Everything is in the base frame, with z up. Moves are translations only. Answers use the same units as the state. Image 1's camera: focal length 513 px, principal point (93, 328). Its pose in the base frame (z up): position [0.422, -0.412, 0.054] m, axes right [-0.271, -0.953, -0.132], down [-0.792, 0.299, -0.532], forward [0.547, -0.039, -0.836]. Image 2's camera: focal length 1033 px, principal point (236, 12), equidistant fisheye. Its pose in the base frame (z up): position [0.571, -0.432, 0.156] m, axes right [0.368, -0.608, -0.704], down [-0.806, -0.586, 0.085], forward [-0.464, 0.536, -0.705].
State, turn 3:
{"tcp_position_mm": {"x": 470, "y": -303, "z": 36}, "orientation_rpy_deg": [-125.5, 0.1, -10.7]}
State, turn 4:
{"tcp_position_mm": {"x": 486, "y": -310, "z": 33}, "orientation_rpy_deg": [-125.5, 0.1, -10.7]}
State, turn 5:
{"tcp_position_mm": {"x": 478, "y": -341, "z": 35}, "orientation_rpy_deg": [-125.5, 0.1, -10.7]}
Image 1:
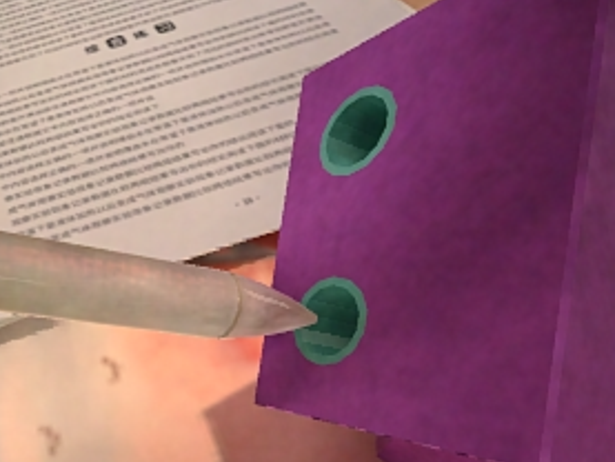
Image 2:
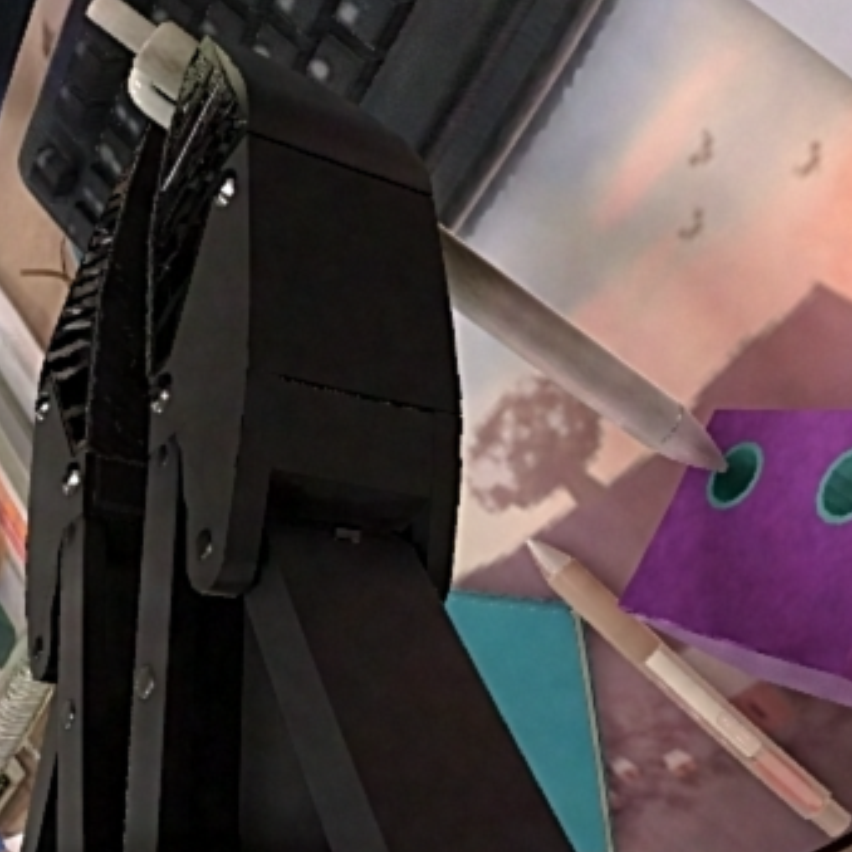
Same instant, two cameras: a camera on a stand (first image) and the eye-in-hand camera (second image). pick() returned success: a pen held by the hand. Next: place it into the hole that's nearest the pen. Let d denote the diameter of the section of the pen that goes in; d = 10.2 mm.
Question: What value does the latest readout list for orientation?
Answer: [-125.5, 0.1, -10.7]

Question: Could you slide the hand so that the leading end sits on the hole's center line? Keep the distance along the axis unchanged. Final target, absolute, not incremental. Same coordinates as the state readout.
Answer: {"x": 478, "y": -341, "z": 35}
